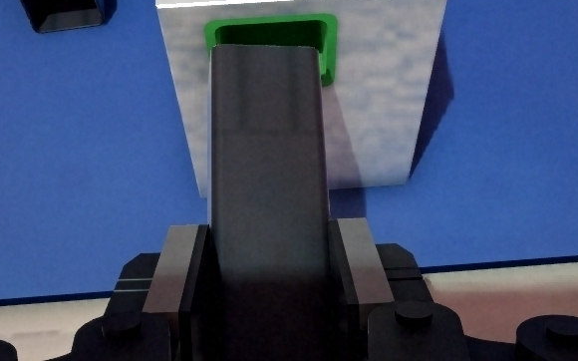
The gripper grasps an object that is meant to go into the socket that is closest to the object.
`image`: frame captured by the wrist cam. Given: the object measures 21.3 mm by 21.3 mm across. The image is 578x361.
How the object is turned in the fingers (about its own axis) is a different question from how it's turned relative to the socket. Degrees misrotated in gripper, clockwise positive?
+7°

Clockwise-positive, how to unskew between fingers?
-7°

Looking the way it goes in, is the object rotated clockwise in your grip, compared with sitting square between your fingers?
Yes

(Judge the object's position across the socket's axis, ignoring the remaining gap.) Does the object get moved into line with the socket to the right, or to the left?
right

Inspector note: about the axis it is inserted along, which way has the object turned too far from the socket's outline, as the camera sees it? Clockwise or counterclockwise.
clockwise

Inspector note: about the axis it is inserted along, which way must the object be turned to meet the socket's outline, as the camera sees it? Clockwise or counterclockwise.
counterclockwise

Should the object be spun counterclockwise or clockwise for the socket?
Counterclockwise

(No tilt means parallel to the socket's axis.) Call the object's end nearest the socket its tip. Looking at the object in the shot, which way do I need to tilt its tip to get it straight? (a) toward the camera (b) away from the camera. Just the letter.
b

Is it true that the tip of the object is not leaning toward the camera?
No
